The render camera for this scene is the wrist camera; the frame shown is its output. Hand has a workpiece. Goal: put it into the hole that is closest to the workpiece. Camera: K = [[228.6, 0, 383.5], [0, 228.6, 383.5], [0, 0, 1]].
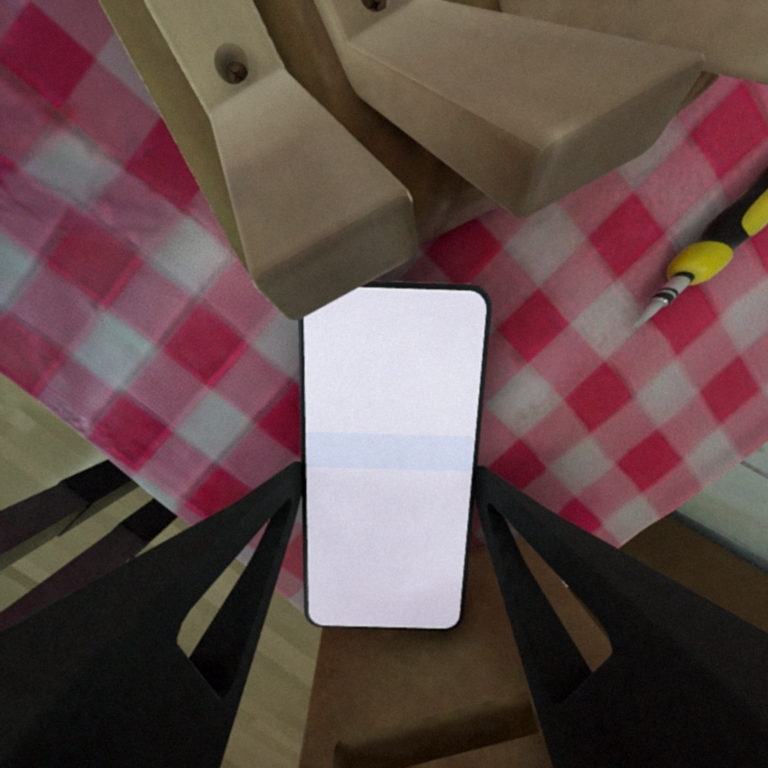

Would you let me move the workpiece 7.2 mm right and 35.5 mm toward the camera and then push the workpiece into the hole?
No. Tilt the workpiece's back end 15.7 degrees left, pivoting on its leading end. Turn it 2.7 degrees counterclockwise, as seen from its back end. Then make that move, and guide it straight in.
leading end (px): [383, 622]
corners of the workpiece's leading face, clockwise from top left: [317, 612], [449, 615], [454, 633], [312, 629]
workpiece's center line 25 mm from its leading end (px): [385, 579]
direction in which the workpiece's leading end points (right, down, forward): [-0.03, 0.99, 0.14]
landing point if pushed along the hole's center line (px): [388, 637]
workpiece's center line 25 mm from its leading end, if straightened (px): [371, 583]
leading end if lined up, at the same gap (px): [430, 717]
